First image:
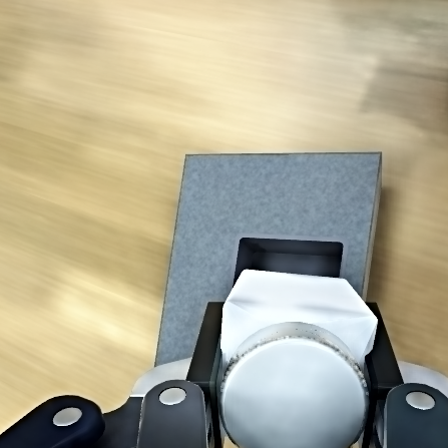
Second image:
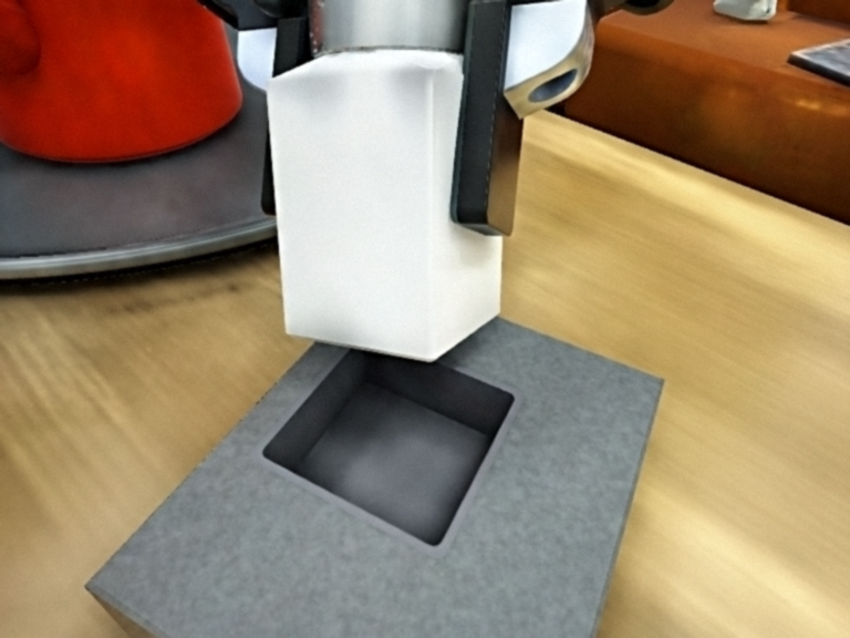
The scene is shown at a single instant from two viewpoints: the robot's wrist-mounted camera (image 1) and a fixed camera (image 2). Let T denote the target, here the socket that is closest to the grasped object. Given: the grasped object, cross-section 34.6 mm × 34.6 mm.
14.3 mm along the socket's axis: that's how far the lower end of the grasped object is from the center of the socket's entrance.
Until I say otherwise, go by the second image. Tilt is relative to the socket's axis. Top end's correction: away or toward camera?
toward
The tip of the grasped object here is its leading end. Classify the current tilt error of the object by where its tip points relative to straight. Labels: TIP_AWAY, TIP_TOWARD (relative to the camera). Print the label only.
TIP_TOWARD
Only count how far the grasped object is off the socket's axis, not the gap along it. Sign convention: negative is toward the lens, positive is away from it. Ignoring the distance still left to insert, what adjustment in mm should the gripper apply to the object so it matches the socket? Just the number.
-15.4
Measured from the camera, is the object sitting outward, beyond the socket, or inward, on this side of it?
Outward
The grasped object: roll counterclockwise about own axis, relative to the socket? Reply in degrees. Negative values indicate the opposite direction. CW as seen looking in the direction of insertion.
-1
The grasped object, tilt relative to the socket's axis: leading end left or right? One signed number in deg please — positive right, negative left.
3
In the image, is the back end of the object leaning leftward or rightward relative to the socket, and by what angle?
Leftward, 3°
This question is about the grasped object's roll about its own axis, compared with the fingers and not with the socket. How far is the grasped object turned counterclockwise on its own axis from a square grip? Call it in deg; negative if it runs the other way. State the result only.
-6
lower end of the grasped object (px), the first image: (288, 324)
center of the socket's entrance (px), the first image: (282, 292)
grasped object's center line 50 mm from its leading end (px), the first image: (291, 381)
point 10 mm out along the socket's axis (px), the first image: (276, 286)
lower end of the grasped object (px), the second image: (398, 325)
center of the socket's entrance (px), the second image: (395, 423)
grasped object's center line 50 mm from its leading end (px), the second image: (393, 76)
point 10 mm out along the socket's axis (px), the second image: (396, 393)
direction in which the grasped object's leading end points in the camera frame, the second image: [0.00, 0.96, 0.29]
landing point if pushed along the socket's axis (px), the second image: (397, 369)
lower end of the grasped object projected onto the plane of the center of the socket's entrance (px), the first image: (296, 329)
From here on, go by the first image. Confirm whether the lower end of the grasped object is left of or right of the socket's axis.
right
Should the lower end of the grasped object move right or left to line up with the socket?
left
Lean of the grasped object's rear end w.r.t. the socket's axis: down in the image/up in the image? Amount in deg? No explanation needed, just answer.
down, 24 degrees
